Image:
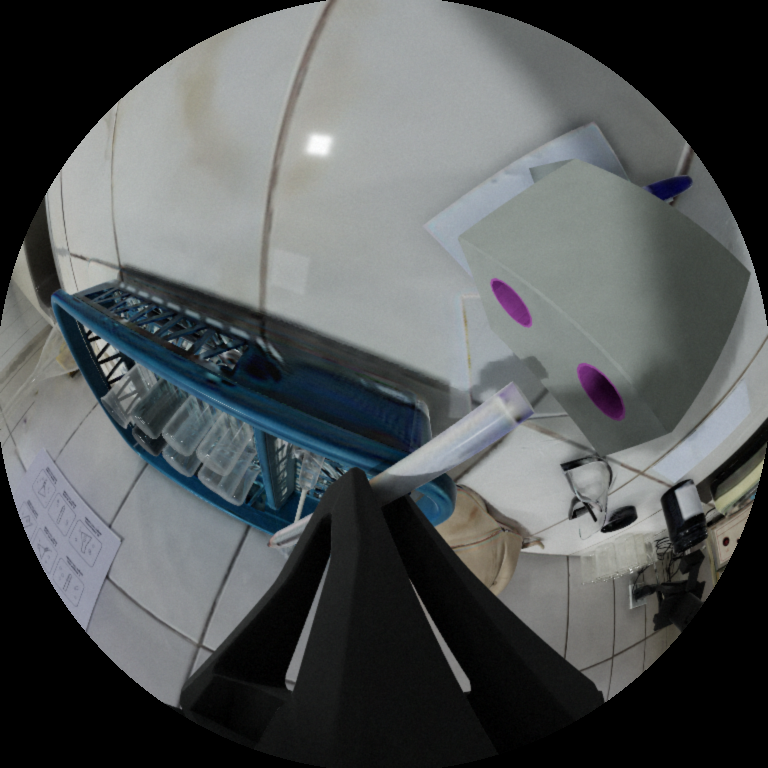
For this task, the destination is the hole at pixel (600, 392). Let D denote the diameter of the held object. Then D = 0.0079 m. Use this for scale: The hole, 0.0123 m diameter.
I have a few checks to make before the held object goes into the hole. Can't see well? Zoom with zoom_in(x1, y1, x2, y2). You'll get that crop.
zoom_in(400, 230, 700, 530)
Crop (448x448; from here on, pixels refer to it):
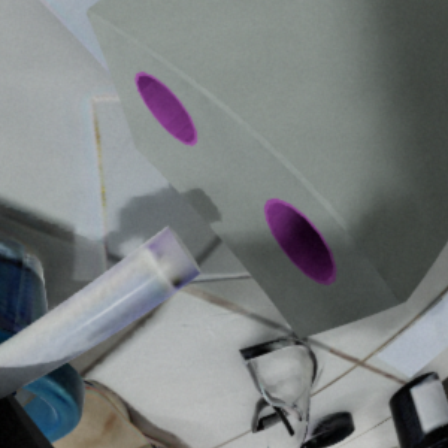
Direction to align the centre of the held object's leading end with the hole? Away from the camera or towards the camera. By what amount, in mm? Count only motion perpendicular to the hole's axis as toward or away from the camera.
towards, 3.3 mm
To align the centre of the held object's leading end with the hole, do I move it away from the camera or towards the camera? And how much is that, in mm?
towards, 3.3 mm
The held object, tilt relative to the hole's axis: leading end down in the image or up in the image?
down
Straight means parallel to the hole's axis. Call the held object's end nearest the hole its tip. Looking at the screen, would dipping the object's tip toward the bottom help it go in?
No
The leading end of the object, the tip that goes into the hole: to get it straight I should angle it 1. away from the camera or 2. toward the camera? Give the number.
1
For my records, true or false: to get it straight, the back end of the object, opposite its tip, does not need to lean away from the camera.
True
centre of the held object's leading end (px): (185, 249)
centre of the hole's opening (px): (299, 242)
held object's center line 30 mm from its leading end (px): (23, 358)
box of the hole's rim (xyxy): [267, 202, 332, 280]
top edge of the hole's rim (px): (269, 204)
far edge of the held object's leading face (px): (188, 250)
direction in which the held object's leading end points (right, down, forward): [0.66, -0.60, -0.45]
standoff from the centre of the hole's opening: 12.0 mm
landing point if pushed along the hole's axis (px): (247, 193)
